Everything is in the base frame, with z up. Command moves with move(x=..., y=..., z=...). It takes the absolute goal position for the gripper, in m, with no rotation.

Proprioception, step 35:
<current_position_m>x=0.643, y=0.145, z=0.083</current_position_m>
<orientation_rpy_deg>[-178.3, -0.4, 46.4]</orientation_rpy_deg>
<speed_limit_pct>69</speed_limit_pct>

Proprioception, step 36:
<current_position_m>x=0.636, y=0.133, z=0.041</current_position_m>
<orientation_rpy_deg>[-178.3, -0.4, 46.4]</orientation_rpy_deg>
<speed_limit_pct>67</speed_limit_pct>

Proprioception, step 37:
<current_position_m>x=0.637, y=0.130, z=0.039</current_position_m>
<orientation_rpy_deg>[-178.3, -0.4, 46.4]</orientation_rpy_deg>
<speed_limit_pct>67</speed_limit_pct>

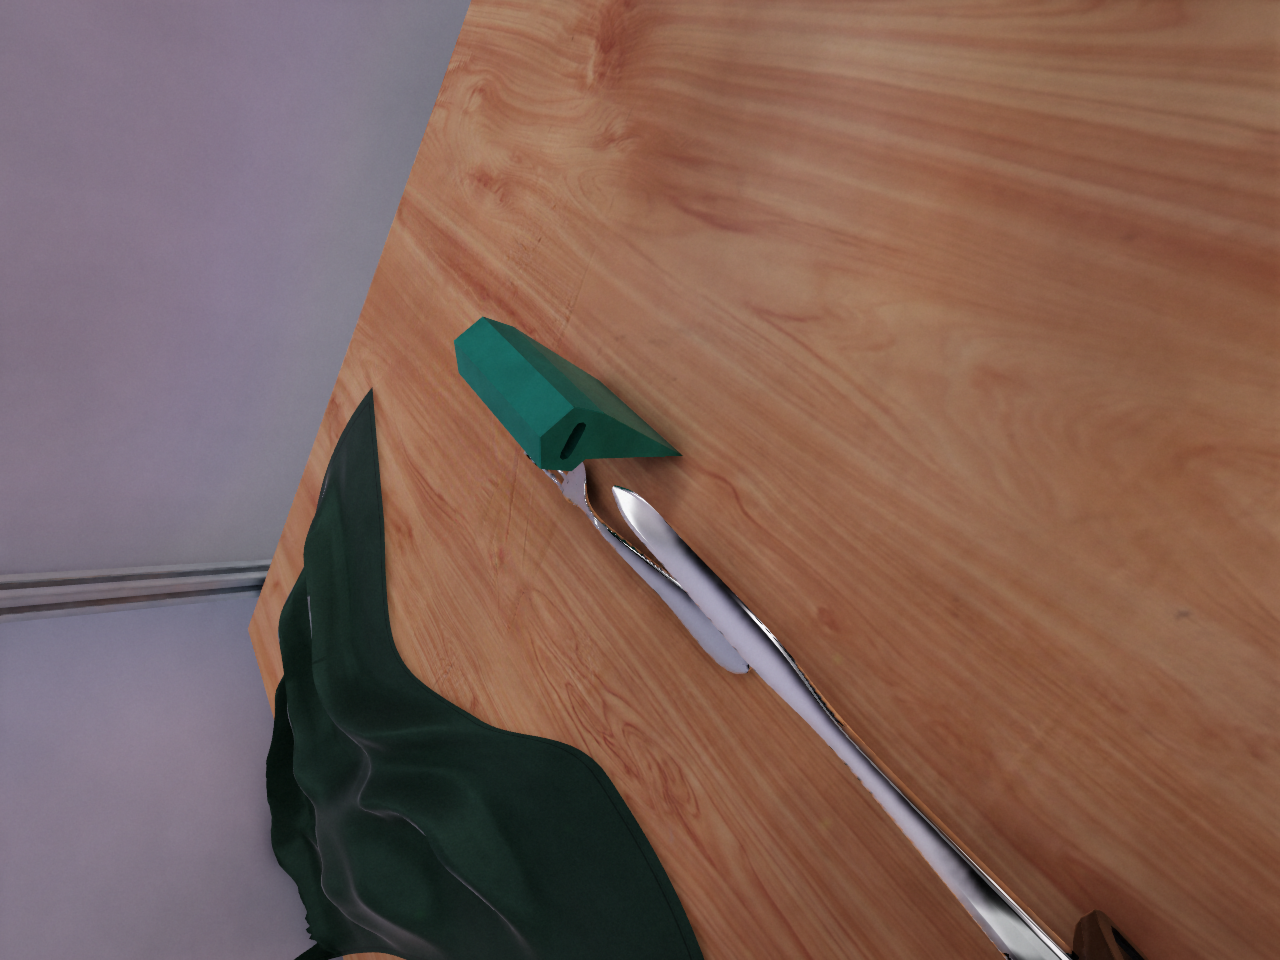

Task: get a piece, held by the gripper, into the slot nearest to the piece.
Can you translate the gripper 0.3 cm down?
move(x=0.637, y=0.130, z=0.036)
